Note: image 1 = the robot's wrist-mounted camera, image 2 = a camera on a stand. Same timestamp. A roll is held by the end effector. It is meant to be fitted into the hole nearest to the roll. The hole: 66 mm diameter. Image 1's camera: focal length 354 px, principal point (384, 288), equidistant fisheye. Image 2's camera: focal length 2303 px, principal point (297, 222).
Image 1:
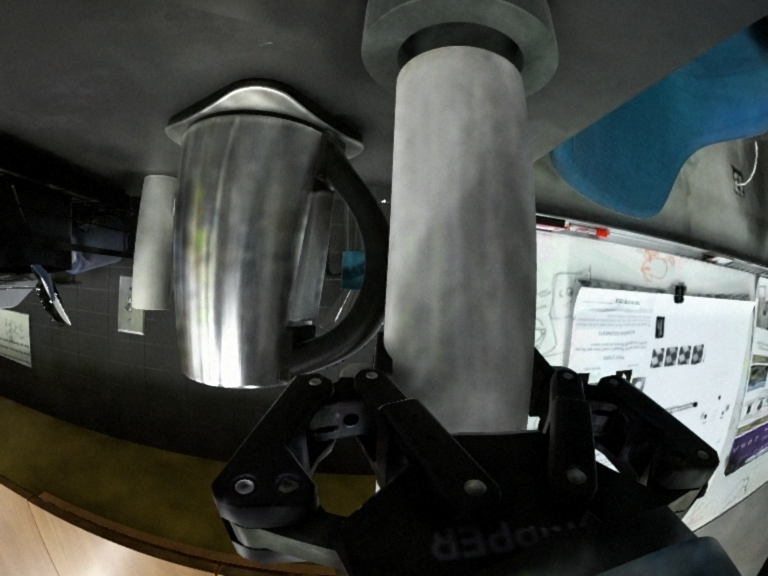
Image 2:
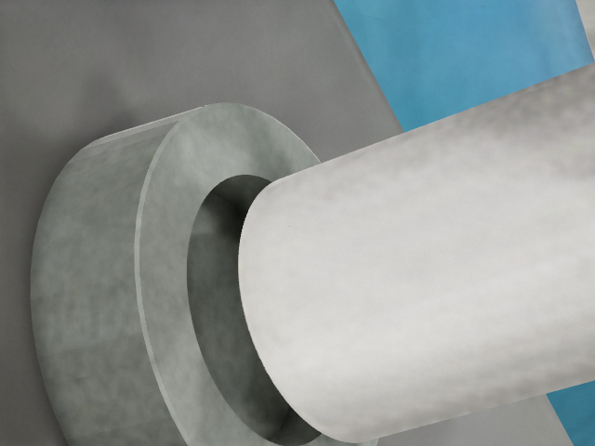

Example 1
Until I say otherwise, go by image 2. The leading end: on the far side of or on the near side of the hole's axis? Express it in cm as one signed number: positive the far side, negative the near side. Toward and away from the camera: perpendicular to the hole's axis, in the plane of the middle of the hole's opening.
0.2
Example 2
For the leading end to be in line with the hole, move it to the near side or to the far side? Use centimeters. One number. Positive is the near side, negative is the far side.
0.2
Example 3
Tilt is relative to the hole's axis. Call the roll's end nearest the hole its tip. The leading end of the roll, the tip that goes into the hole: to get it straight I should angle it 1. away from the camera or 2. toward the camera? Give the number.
2
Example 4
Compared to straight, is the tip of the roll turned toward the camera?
No
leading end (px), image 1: (459, 86)
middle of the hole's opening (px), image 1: (460, 63)
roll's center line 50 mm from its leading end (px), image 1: (462, 172)
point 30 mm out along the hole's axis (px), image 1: (461, 110)
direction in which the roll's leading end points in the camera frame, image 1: [0.05, -1.00, 0.08]
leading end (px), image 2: (324, 309)
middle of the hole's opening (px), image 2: (271, 309)
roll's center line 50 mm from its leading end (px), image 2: (500, 251)
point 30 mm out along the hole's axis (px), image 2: (376, 284)
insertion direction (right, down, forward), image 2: [-0.82, 0.22, 0.54]
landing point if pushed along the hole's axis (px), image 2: (278, 320)
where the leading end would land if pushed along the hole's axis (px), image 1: (459, 66)
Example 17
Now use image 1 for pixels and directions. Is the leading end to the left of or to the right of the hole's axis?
left
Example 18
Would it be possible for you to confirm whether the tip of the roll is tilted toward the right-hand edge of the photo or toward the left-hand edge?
It is tilted toward the left-hand edge.
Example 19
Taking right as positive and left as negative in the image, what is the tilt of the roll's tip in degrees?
-2°
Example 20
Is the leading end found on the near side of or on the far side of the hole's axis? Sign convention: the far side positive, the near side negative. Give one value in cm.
0.4
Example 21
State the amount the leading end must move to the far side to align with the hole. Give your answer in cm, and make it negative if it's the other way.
-0.4
